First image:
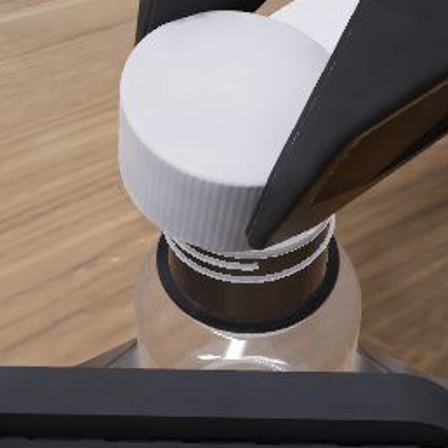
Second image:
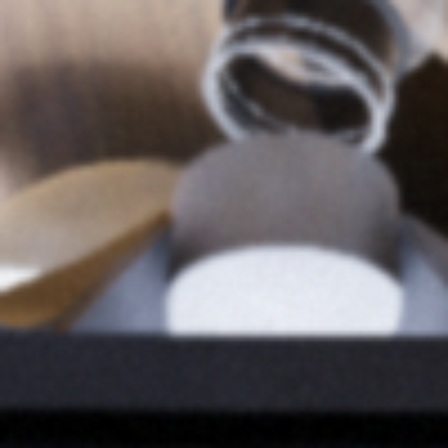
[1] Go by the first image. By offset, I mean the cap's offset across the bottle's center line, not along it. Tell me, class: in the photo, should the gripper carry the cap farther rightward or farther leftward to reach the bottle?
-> It should carry it farther rightward.
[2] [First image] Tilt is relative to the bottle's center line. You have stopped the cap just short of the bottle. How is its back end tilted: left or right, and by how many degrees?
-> Right, 7°
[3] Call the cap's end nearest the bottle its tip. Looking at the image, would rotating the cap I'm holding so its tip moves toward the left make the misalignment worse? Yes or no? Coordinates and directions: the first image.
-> Yes
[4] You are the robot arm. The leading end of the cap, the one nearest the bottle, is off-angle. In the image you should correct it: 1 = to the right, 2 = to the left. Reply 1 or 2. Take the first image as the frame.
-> 1
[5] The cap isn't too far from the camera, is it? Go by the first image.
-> No, it isn't.
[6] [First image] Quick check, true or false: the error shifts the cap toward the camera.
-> True
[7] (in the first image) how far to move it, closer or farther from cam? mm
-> farther, 6.3 mm
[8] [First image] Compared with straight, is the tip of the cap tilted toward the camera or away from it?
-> The tip is tilted 13° away from the camera.
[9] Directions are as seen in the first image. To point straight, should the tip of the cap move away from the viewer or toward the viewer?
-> toward
